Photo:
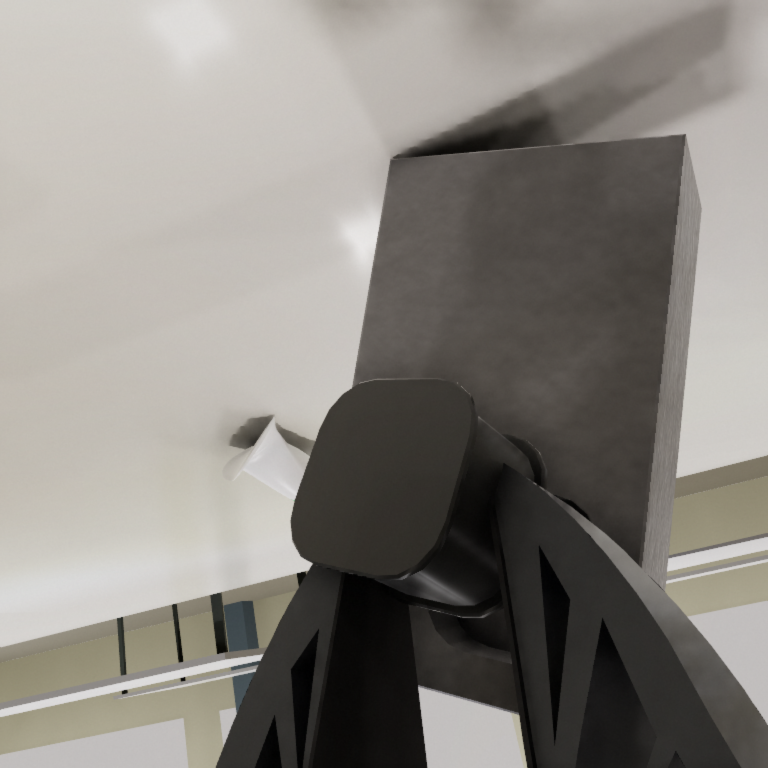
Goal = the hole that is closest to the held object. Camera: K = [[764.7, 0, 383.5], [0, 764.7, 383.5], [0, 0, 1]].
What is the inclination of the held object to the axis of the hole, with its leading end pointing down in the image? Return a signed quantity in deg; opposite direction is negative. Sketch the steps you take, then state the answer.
Leading end at [461, 521]
20 mm back along its center line: [380, 472]
If it were straight, that would be at [404, 512]
The difference has a component of 39.2 px up in the image
At about 7.84 px/mm, that's 39.2 / 7.84 = 5.0 mm
Its back end leans asin(5.0 / 20) = 14° that way, so its leading end points down in the image
=> 14

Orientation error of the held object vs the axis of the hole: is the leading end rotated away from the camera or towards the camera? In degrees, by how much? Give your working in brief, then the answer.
Leading end at [461, 521]
20 mm back along its center line: [380, 472]
If it were straight, that would be at [404, 512]
The difference has a component of 30.8 px away from the camera
At about 6.97 px/mm, that's 30.8 / 6.97 = 4.4 mm
Its back end leans asin(4.4 / 20) = 13° that way, so its leading end points towards the camera
=> towards, 13 deg

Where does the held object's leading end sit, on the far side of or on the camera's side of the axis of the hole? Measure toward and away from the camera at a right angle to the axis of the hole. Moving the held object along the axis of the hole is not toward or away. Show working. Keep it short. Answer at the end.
Leading end at [461, 521], hole at [509, 573]
Gap along the axis ≈ 28.4 mm
Pushed straight in, it lands at [518, 531]
Its miss has a component of 7.4 px towards the camera
Scale that way ≈ 5.39 px/mm
Offset = 7.4 / 5.39 = 1.4 mm
=> camera's side
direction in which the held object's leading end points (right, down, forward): [0.60, 0.44, 0.67]
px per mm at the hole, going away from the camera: 5.4
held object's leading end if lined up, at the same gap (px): [449, 573]
